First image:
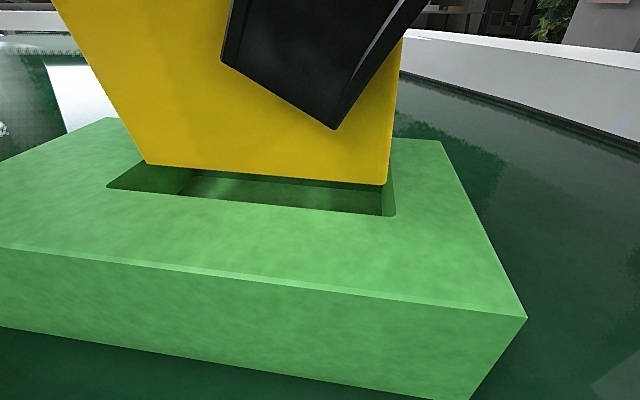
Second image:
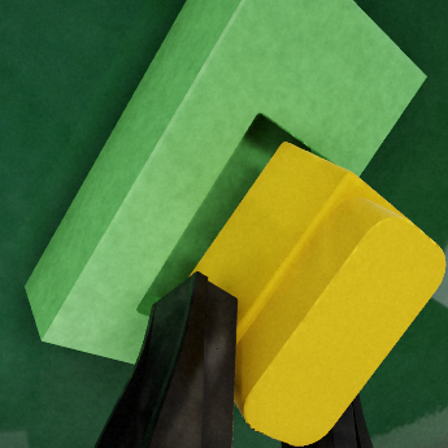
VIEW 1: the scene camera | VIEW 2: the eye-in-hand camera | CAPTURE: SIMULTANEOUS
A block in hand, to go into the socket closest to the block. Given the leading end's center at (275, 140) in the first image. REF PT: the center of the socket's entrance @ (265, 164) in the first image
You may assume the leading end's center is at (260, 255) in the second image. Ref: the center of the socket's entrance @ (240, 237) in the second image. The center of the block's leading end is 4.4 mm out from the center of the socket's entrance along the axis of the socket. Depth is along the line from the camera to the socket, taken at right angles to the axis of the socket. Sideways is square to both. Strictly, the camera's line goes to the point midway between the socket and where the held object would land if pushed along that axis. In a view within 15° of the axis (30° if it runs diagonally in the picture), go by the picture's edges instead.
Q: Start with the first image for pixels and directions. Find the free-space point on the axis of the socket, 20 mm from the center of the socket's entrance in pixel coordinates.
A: (257, 88)
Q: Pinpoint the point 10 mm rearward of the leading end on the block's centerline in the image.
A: (268, 107)
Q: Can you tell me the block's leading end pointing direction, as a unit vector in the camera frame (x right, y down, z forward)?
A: [0.07, 0.73, 0.68]
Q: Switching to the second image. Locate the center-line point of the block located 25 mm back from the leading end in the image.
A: (294, 287)
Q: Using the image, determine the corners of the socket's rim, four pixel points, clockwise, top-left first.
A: (259, 110), (341, 168), (225, 340), (134, 311)
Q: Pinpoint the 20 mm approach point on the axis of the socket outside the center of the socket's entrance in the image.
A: (271, 269)
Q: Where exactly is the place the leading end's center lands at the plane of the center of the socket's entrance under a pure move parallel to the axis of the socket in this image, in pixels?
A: (253, 248)
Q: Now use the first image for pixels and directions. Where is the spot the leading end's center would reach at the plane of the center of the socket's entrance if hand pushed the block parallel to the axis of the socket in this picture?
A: (276, 154)
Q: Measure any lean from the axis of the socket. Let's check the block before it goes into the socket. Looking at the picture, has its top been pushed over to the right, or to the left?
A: Left
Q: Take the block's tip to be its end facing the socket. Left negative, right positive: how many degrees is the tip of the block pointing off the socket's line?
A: 6°
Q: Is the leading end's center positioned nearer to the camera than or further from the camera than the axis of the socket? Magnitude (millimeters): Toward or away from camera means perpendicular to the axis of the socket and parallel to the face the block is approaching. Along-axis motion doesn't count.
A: Further, 6 mm
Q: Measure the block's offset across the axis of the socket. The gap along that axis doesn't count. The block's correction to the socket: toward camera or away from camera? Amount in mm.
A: Toward camera, 6 mm.
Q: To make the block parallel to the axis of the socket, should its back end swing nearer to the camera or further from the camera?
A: Further
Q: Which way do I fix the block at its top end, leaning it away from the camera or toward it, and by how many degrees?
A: Away from the camera, 7°
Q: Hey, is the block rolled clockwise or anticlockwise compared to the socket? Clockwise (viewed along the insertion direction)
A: Clockwise
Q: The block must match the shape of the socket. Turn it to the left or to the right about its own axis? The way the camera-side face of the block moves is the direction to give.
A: Right
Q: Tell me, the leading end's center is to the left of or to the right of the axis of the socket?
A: Right
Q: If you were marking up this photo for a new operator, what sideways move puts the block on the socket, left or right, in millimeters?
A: Left, 3 mm
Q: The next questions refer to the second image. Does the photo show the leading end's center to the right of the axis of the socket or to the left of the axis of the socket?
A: Right
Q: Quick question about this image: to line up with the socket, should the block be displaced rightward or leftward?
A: It should be displaced leftward.
